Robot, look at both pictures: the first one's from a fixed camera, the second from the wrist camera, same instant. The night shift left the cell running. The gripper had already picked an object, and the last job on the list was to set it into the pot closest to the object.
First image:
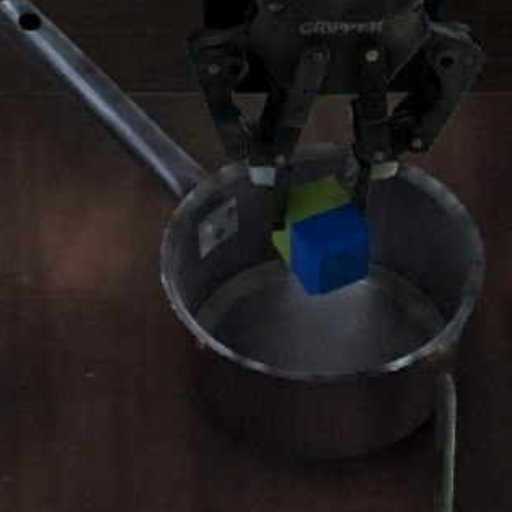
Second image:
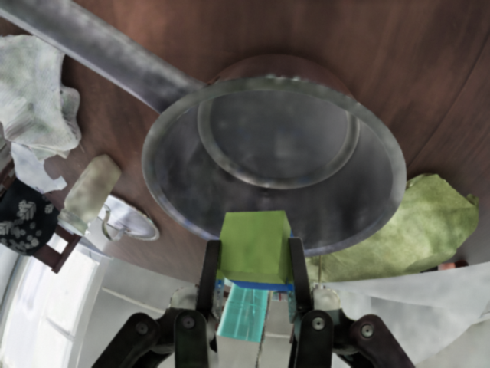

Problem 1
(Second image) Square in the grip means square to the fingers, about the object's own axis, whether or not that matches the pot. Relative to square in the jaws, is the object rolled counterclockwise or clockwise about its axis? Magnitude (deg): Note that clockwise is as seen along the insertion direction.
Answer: counterclockwise, 16°
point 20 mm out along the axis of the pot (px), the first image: (321, 230)
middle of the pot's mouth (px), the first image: (321, 258)
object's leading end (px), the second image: (264, 229)
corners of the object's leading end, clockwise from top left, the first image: (272, 241), (332, 219), (371, 276), (310, 299)
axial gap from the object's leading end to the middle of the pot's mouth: 8.8 mm
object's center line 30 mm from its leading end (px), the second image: (256, 279)
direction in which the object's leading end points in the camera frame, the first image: [0.09, 0.67, 0.73]
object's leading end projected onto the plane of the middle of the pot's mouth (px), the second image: (266, 217)
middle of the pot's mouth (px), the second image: (269, 210)
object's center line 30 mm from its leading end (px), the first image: (322, 216)
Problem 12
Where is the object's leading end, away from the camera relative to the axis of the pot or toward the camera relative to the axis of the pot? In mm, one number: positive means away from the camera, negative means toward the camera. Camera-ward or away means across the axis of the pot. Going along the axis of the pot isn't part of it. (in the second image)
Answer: 8.1
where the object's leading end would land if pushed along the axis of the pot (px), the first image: (321, 271)
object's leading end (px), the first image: (321, 258)
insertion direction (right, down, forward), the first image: [0.08, 0.69, 0.72]
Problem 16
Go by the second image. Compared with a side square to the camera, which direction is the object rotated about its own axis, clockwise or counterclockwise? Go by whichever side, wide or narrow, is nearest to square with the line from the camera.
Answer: counterclockwise
